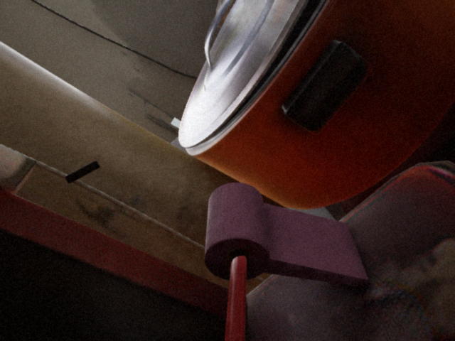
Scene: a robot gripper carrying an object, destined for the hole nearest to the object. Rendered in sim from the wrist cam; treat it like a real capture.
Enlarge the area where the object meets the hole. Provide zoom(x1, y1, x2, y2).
zoom(170, 151, 360, 341)
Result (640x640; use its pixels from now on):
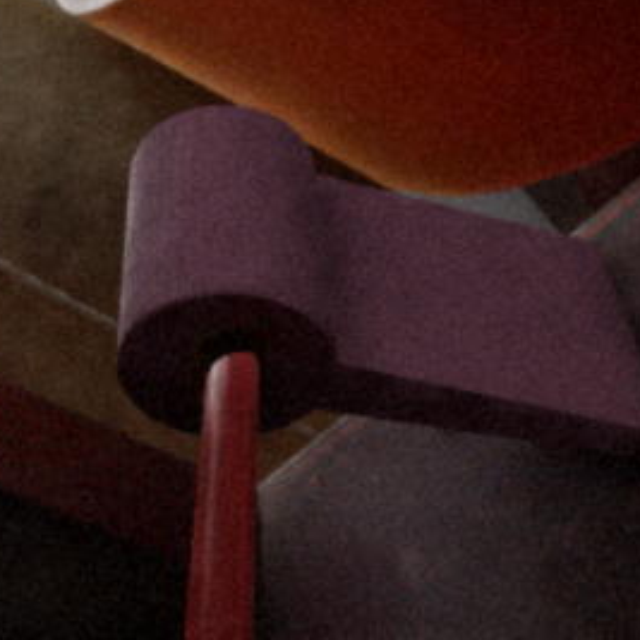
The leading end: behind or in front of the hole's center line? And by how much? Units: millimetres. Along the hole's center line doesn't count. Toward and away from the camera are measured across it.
In front, 10.7 mm
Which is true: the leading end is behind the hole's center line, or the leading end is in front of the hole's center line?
In front
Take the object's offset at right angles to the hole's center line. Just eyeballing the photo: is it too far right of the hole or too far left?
It's too far right.
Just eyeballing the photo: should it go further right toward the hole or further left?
It should go further left.
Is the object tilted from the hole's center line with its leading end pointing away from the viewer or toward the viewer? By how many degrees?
Toward, 7.1°
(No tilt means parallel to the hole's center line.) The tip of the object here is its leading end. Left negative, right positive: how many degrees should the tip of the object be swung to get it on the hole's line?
-3.6°
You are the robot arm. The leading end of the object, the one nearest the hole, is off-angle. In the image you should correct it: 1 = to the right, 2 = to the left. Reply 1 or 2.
2
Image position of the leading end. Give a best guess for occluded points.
(231, 373)
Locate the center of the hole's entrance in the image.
(226, 370)
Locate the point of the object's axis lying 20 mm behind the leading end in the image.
(225, 509)
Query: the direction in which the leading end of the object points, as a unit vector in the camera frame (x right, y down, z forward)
[0.06, -0.68, 0.73]
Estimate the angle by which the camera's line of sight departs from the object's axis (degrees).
57.6°
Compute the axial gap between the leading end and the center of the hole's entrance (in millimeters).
9.5 mm
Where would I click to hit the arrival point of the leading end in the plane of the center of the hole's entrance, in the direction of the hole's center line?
(230, 321)
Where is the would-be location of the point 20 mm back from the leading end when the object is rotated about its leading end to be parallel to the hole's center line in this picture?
(234, 498)
